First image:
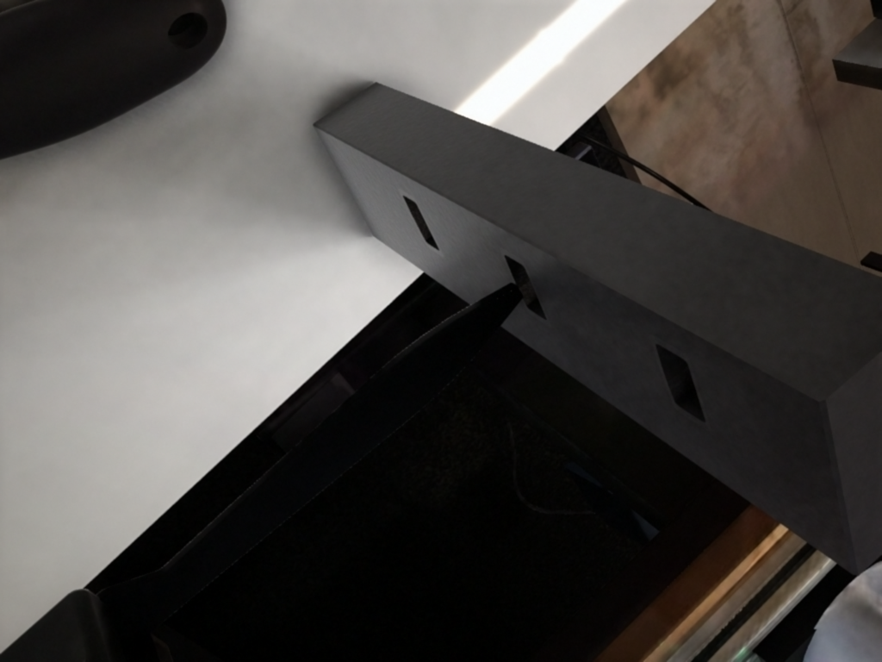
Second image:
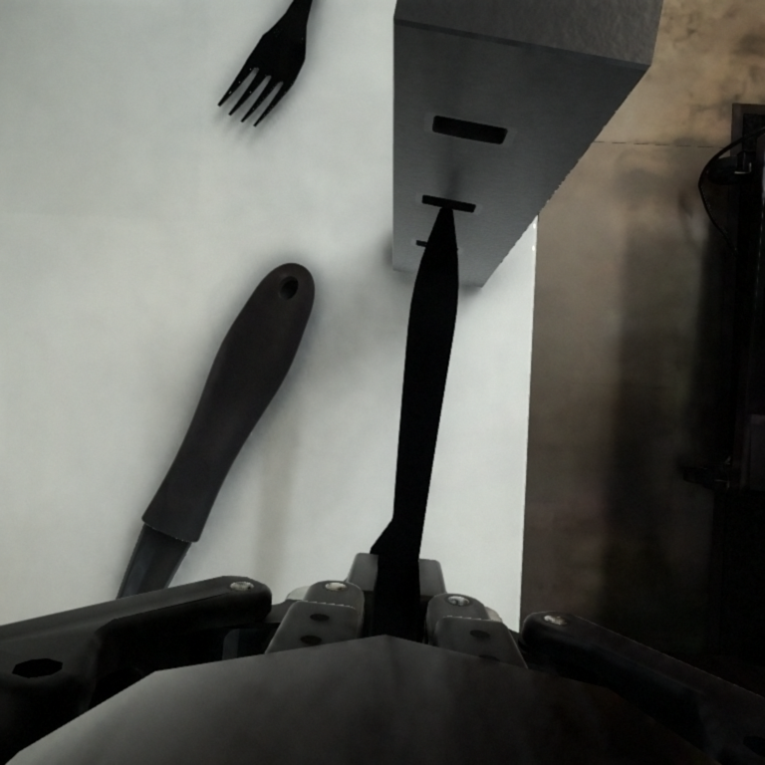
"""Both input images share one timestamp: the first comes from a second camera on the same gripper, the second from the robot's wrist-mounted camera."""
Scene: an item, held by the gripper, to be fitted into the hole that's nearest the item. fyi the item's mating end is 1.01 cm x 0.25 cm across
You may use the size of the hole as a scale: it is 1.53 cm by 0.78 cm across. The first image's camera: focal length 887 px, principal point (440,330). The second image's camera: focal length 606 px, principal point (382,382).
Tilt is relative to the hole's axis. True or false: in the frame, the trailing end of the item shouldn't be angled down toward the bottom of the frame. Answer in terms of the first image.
True
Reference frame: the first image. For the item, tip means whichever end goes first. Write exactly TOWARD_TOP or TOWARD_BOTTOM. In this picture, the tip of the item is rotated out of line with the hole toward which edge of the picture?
TOWARD_TOP
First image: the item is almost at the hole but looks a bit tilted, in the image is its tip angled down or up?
its tip is angled up.
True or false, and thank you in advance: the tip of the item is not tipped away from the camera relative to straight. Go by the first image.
True
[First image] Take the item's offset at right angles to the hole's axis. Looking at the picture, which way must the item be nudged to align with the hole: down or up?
Down
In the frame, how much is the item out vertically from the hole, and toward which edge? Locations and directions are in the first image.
0.6 mm, toward the top edge
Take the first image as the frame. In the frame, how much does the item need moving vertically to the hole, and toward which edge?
0.6 mm, toward the bottom edge
